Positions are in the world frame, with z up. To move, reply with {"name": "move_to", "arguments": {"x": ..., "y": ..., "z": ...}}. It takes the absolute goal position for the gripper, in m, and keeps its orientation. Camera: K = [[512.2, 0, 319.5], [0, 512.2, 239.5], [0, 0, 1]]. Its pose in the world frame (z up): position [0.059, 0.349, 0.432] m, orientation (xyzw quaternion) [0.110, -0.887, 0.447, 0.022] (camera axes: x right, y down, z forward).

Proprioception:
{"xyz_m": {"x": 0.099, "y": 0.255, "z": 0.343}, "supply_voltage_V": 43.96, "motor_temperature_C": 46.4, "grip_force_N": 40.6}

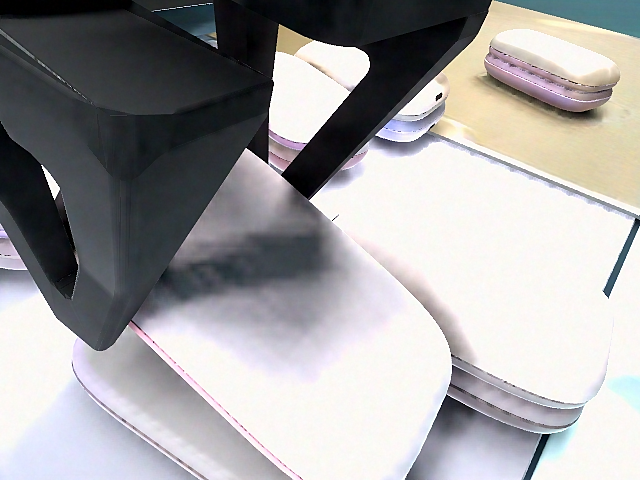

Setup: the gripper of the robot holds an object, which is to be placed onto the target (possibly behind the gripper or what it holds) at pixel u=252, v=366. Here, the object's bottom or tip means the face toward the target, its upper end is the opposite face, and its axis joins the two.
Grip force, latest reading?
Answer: 40.6 N

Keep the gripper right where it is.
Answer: {"name": "move_to", "arguments": {"x": 0.099, "y": 0.255, "z": 0.343}}
